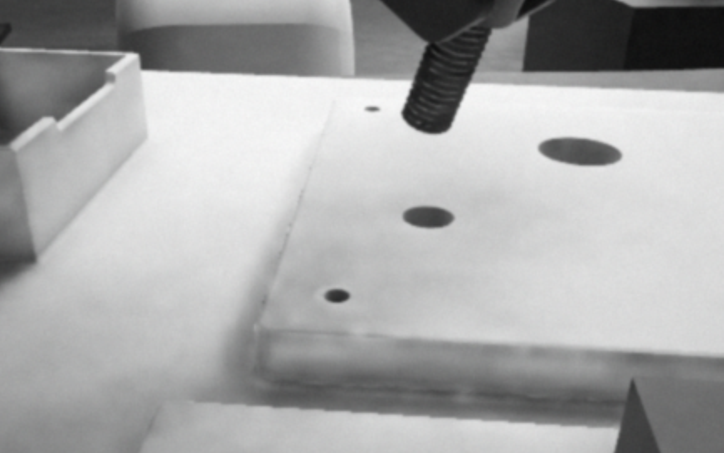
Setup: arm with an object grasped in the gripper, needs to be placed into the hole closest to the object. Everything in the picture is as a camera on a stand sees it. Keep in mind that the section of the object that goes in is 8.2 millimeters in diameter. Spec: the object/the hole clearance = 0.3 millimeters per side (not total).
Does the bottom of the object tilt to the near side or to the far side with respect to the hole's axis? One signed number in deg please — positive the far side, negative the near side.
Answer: 14
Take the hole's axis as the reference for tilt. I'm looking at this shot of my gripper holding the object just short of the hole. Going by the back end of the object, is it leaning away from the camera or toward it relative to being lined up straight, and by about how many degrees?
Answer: Toward the camera, 14°
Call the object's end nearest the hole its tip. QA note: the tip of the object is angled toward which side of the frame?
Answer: Left
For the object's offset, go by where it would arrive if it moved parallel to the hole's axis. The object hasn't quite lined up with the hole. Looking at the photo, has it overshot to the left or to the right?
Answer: It has overshot to the left.
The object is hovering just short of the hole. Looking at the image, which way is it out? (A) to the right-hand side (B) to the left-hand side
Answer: B
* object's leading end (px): x=425, y=120
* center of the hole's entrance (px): x=428, y=216
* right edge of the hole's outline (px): x=454, y=218
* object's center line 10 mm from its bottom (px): x=447, y=66
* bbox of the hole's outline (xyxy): [402, 206, 453, 227]
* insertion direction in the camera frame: [-0.02, 0.86, 0.50]
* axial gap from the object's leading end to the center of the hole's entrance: 17 mm
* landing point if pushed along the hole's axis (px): x=419, y=219
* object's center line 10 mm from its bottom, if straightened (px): x=429, y=57
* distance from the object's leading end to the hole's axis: 2 mm
